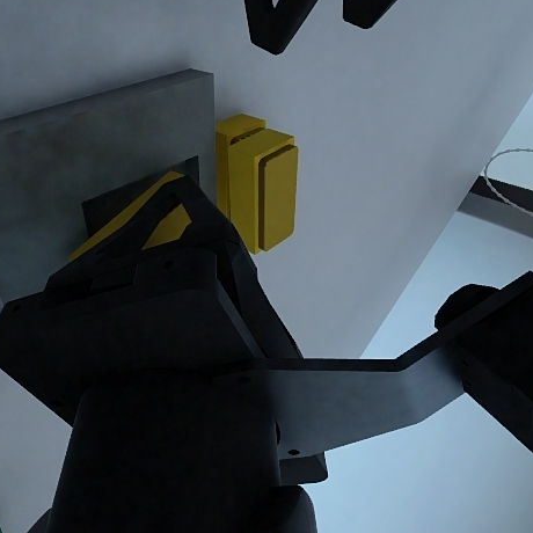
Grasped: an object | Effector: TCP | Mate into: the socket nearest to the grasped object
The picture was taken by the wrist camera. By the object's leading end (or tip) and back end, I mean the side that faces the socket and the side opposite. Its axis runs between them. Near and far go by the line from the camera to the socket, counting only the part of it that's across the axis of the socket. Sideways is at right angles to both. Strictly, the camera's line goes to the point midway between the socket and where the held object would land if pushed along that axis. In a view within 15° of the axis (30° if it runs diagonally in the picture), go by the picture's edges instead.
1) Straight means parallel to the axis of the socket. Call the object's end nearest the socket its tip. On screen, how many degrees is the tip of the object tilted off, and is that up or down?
2°, down
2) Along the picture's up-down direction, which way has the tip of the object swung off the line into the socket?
Downward
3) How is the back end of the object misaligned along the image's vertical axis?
Tilted up
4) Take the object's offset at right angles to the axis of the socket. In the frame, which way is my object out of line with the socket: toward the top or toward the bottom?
bottom
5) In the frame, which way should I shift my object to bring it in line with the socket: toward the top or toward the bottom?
top
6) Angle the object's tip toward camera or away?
toward
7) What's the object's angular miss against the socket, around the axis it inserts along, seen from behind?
20 degrees counterclockwise
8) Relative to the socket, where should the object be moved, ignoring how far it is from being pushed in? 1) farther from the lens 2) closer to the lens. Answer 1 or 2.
1
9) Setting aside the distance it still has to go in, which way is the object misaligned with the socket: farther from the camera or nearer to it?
Nearer
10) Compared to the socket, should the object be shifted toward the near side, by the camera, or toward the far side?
Toward the far side, 2.3 mm.
